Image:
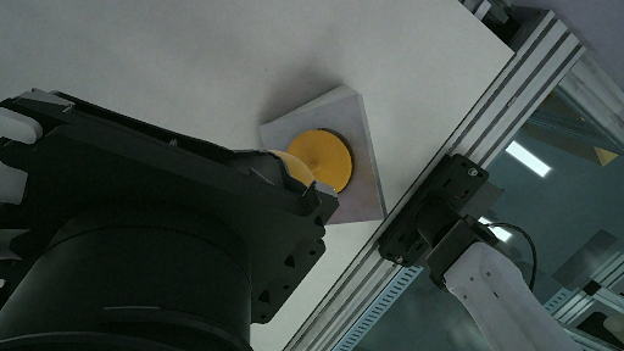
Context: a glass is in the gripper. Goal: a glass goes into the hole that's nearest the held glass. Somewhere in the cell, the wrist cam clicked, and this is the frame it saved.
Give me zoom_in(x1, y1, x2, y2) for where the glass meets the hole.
zoom_in(250, 110, 380, 240)
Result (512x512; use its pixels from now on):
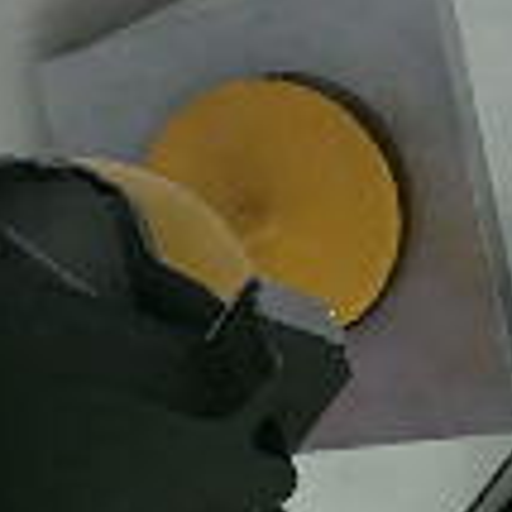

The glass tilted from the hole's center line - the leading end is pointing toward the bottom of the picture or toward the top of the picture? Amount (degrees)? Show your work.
Leading end at (266, 214)
50 mm back along its center line: (199, 262)
If it were straight, that would be at (169, 236)
The difference has a component of 32.2 px toward the bottom of the picture
At about 4.09 px/mm, that's 32.2 / 4.09 = 7.9 mm
Its rear end leans asin(7.9 / 50) = 9° that way, so its leading end points toward the top of the picture
Final answer: 9 degrees up

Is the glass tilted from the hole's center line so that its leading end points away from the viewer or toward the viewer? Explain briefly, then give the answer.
Leading end at (266, 214)
50 mm back along its center line: (199, 262)
If it were straight, that would be at (169, 236)
The difference has a component of 21.3 px toward the viewer
At about 3.42 px/mm, that's 21.3 / 3.42 = 6.2 mm
Its rear end leans asin(6.2 / 50) = 7° that way, so its leading end points away from the viewer
Final answer: Away

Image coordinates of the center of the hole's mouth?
(284, 208)

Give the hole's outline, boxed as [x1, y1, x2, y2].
[170, 70, 413, 342]

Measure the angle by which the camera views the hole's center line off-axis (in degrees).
28

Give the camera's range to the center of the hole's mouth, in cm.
35.0 cm

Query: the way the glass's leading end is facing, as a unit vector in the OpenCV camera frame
[0.35, -0.27, 0.90]

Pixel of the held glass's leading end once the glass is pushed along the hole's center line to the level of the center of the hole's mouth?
(285, 210)

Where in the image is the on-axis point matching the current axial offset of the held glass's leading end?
(266, 213)
